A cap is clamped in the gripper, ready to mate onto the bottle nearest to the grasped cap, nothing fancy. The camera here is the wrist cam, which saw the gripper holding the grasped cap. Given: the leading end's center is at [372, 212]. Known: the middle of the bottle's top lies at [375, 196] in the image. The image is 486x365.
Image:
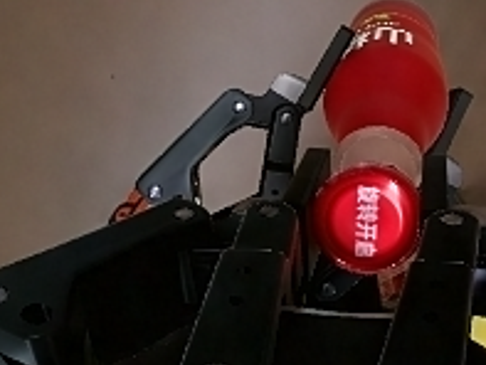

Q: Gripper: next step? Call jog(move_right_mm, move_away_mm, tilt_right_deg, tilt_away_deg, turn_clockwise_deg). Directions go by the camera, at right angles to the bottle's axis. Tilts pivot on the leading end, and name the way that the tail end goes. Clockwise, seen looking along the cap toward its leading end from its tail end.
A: jog(0.1, 0.1, 3, 26, 0)
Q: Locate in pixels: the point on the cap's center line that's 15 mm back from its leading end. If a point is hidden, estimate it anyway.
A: [367, 219]
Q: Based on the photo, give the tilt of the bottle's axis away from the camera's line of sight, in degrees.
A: 32°
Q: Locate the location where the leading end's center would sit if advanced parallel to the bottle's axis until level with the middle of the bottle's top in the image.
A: [374, 195]
